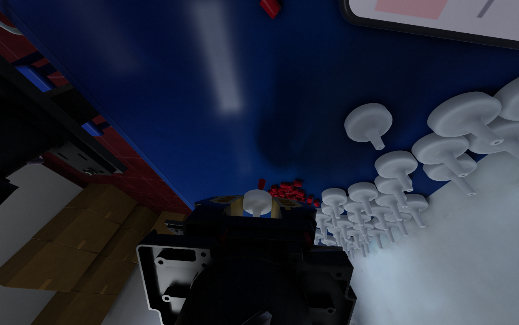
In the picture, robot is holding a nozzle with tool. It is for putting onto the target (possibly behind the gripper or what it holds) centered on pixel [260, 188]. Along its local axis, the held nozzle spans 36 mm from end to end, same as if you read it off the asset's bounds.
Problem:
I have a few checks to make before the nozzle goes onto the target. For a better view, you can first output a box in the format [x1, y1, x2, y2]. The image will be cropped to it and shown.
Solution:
[220, 160, 320, 260]
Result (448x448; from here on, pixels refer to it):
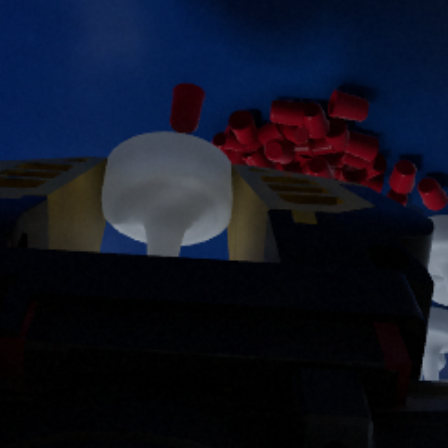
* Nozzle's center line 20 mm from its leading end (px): (163, 246)
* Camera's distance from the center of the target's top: 16.8 cm
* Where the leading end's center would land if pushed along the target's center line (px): (174, 146)
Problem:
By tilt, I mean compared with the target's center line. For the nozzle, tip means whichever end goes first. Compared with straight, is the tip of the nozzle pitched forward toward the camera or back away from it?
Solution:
The tip is pitched back away from the camera.
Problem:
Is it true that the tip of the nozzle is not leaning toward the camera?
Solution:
Yes
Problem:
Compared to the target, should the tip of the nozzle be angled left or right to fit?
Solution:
Right.
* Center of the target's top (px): (183, 127)
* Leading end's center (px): (169, 173)
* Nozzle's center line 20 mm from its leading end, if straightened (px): (155, 250)
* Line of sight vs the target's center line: 58°
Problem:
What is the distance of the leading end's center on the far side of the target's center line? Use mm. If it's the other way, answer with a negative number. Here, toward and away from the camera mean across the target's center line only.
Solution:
+9.6
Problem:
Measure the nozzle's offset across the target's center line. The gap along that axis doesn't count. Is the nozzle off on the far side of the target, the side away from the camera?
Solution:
Yes
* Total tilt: 9°
